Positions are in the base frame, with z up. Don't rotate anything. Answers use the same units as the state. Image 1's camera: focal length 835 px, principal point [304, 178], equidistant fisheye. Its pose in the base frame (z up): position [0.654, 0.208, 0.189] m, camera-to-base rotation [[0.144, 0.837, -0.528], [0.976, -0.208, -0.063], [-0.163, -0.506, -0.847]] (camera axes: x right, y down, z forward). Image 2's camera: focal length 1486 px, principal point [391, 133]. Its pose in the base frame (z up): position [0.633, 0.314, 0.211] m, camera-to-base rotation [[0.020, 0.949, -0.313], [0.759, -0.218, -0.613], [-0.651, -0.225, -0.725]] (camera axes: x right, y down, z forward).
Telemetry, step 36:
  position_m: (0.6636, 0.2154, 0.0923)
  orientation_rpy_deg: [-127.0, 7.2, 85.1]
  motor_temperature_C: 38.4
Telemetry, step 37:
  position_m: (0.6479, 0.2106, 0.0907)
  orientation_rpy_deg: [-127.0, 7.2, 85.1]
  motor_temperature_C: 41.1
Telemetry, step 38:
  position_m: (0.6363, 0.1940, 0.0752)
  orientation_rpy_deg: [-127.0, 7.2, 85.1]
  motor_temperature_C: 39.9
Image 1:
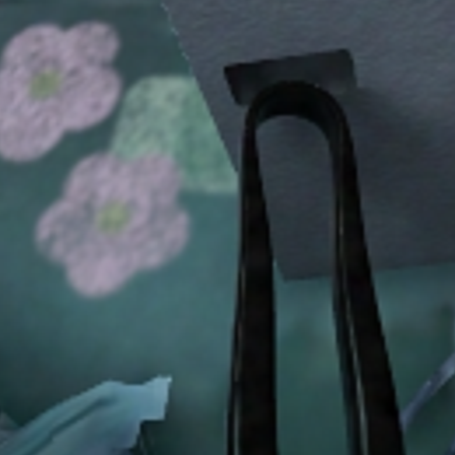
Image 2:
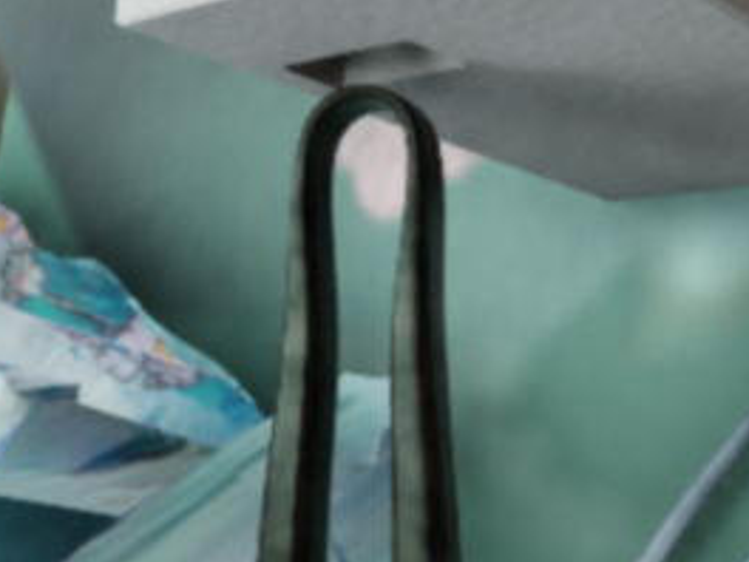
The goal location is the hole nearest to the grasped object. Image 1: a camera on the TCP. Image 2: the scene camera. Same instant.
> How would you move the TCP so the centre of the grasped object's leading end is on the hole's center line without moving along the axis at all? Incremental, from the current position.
(0.0000, 0.0002, 0.0001)

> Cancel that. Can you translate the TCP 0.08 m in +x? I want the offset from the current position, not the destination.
(0.0800, 0.0000, 0.0000)
